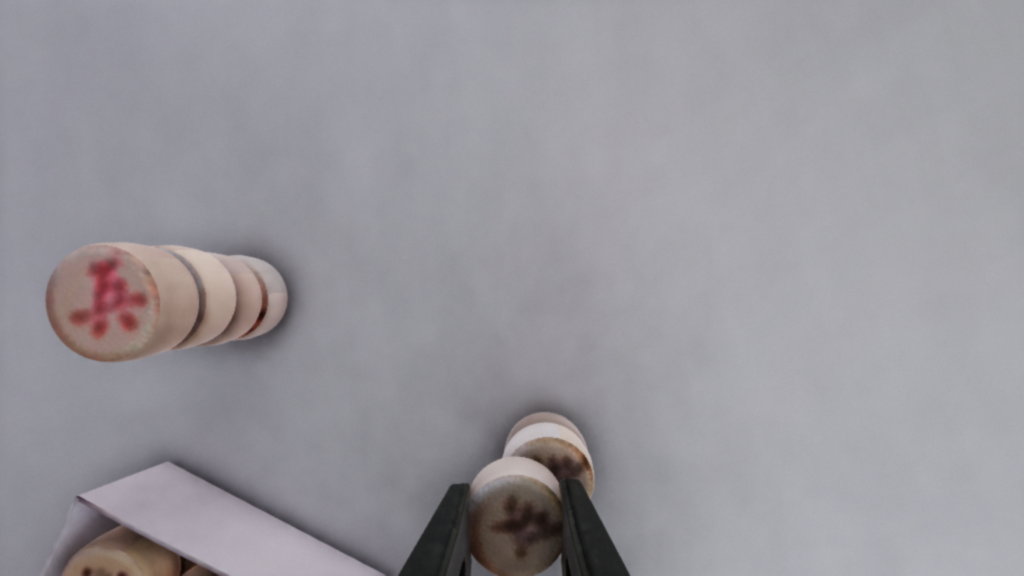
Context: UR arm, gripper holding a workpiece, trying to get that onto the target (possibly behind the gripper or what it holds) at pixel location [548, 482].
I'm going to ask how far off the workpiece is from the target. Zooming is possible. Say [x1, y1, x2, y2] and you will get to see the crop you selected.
[360, 296, 640, 576]
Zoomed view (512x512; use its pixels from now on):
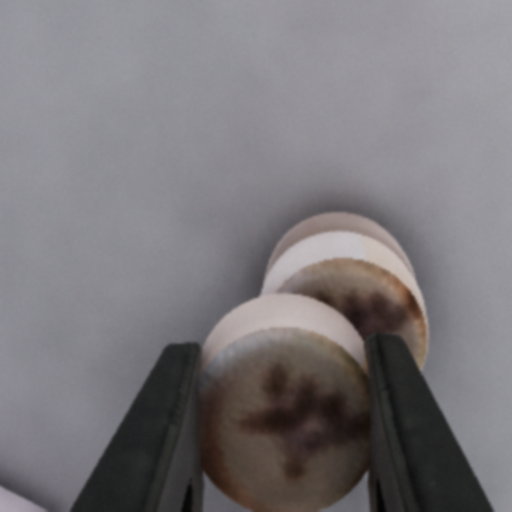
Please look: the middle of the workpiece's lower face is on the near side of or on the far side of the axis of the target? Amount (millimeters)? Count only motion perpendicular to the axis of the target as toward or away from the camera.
far side, 3.8 mm
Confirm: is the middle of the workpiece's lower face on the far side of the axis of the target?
yes
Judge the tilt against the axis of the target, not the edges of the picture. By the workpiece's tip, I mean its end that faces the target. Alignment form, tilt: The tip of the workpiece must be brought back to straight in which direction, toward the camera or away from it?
The tip must be brought back 3.1° toward the camera.
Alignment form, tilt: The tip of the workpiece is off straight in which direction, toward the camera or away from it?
The tip is off straight by 3.1° away from the camera.
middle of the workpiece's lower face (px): (284, 377)
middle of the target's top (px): (344, 341)
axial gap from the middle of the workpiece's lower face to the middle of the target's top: 1.7 mm
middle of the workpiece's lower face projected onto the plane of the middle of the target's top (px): (284, 370)
